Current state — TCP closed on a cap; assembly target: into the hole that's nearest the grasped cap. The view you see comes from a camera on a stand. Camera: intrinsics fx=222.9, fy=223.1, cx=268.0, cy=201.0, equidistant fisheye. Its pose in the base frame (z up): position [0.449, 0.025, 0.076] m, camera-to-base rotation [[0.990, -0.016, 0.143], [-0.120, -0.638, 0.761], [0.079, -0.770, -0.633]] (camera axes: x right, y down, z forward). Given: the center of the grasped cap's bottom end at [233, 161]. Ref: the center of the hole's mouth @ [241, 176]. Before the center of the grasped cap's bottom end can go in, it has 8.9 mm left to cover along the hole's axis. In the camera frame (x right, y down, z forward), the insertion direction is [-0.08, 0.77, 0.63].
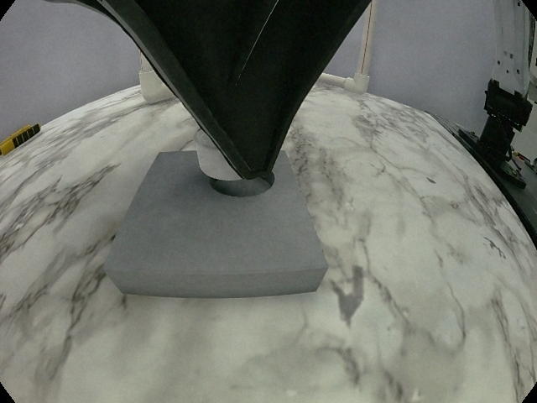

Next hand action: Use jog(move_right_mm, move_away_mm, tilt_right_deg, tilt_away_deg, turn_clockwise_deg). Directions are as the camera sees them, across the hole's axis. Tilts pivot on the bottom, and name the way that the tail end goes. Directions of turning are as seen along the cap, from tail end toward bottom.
jog(3.9, 1.9, 3, 2, 0)
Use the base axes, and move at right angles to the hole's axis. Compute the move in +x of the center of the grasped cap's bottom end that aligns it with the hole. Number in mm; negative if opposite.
4
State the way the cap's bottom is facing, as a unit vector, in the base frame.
[0.06, 0.04, -1.00]
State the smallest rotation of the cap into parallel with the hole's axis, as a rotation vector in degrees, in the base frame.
[-2, 3, 0]
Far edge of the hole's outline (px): [241, 159]
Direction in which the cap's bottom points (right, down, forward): [-0.03, 0.74, 0.67]
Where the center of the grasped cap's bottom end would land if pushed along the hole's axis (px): [233, 178]
